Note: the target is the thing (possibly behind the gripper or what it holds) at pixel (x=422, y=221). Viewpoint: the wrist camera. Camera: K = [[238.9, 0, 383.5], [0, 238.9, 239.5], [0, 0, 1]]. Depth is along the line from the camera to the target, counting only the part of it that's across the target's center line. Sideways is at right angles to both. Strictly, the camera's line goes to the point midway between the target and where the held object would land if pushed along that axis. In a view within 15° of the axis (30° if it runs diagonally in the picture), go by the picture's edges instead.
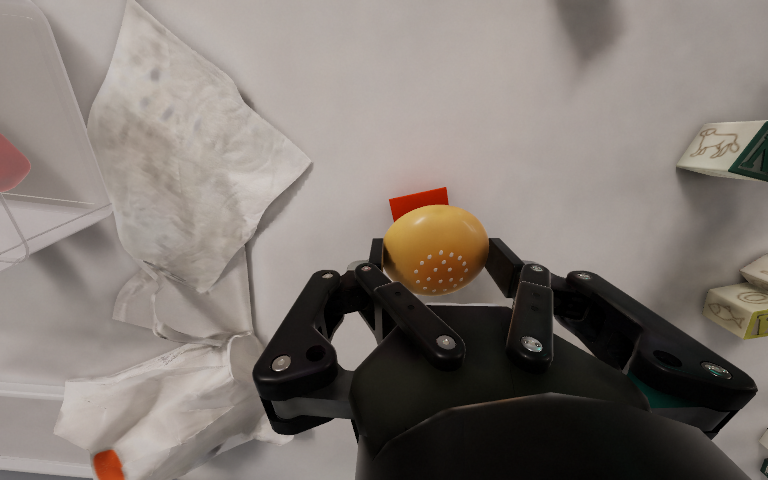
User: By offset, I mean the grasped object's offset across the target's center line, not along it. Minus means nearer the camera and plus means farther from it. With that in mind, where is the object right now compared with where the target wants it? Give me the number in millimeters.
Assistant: +21.6 mm

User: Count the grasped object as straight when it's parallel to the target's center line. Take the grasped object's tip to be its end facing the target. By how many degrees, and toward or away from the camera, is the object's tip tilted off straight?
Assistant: 11 degrees, toward the camera.
